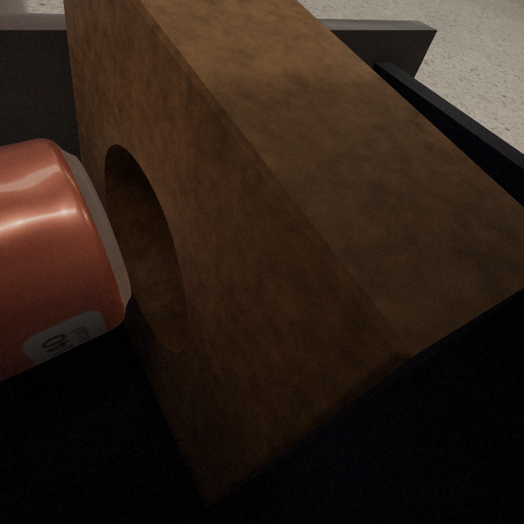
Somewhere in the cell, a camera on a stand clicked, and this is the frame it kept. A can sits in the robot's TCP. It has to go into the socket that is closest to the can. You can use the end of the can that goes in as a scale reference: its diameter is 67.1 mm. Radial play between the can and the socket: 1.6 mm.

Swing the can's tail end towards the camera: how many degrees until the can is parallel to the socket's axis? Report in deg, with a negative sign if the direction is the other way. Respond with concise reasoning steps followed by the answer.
If it were straight, the can would be seen about 80° from end-on
It's seen about 85° from end-on
Its tail end leans 85 - 80 = 5° farther from the camera, so its leading end points closer to the camera
So: 5

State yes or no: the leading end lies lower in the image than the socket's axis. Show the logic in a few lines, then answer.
Leading end at [103, 229], socket at [141, 251]
Gap along the axis ≈ 7.2 mm
Pushed straight in, it lands at [124, 224]
Its miss has a component of 31.1 px up in the image
Scale that way ≈ 2.95 px/mm
Offset = 31.1 / 2.95 = 10.5 mm
So: No

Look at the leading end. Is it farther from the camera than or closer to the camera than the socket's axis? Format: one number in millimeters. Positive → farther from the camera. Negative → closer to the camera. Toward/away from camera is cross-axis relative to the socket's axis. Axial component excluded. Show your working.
Leading end at [103, 229], socket at [141, 251]
Gap along the axis ≈ 7.2 mm
Pushed straight in, it lands at [124, 224]
Its miss has a component of 8.2 px farther from the camera
Scale that way ≈ 0.7 px/mm
Offset = 8.2 / 0.7 = 11.7 mm
So: 11.7

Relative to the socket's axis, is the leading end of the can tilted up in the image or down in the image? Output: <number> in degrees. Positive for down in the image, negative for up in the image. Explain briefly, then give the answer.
Leading end at [103, 229]
30 mm back along its center line: [7, 260]
If it were straight, that would be at [4, 252]
The difference has a component of 8.4 px down in the image
At about 3.27 px/mm, that's 8.4 / 3.27 = 2.6 mm
Its tail end leans asin(2.6 / 30) = 5° that way, so its leading end points up in the image
So: -5

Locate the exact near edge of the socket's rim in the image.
[175, 248]

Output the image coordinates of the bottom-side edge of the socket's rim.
[170, 350]

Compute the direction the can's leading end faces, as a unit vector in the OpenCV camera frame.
[0.84, -0.36, 0.40]

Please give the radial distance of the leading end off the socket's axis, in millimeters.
15.8 mm
